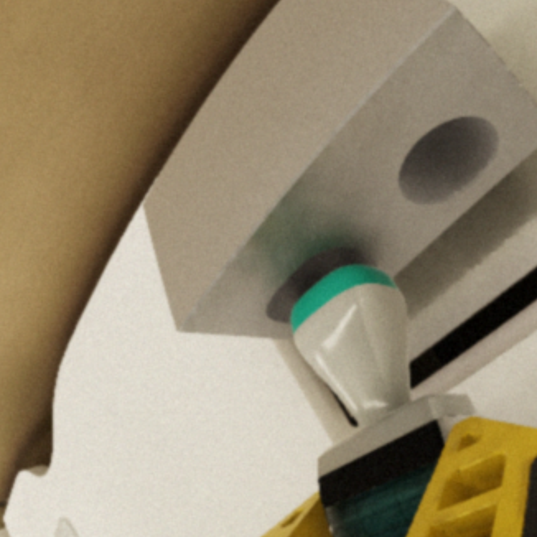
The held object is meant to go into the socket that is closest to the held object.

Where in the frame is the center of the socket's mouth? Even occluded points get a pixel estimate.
[322, 289]

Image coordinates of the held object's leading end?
[336, 287]

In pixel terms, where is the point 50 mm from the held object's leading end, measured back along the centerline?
[408, 474]

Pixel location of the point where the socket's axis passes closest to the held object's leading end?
[326, 296]

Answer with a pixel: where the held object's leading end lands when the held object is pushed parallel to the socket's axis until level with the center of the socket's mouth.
[332, 280]

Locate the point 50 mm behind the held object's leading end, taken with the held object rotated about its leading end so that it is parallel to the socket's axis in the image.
[426, 465]

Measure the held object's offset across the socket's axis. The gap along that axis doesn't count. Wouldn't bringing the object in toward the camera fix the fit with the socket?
No

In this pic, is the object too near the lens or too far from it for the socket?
Too near

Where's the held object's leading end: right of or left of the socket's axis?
right

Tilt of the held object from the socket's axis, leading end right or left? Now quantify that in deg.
right, 5°

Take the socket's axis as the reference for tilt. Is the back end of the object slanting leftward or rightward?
It slants leftward.

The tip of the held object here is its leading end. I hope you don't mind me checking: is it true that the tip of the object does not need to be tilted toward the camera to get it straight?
Yes

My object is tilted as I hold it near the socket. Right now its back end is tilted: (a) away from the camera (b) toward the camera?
a
